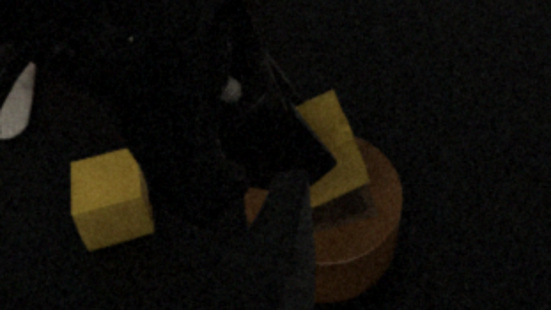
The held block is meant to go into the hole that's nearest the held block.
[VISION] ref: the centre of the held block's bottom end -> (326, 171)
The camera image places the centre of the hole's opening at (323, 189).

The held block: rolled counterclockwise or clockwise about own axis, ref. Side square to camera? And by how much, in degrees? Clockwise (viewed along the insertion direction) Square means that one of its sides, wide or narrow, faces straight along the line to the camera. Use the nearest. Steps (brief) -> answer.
Across its bottom, its midline runs from (294, 186) to (358, 157)
Square to the camera, that would run from (293, 185) to (358, 158)
So it's rolled about 2° counterclockwise
Answer: 2° counterclockwise
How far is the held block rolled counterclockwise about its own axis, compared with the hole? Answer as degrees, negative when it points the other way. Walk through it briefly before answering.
Across its bottom, its midline runs from (294, 186) to (358, 157)
Matched to the hole, that would run from (293, 185) to (358, 158)
So it's rolled about 2° counterclockwise
Answer: 2
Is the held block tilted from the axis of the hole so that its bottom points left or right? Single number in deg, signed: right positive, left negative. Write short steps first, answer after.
Bottom at (326, 171)
10 mm back along its center line: (321, 158)
If it were straight, that would be at (326, 158)
The difference has a component of 5.1 px left
At about 2.08 px/mm, that's 5.1 / 2.08 = 2.5 mm
Its tail end leans asin(2.5 / 10) = 14° that way, so its bottom points right
Answer: 14
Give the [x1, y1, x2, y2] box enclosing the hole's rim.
[279, 154, 370, 229]
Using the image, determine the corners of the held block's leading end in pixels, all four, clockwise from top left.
(285, 161), (346, 134), (371, 182), (303, 212)
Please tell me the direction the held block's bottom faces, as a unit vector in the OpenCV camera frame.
[0.23, 0.76, 0.61]
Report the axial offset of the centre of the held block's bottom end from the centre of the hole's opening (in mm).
17.5
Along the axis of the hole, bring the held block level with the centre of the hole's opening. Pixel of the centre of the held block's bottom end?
(326, 193)
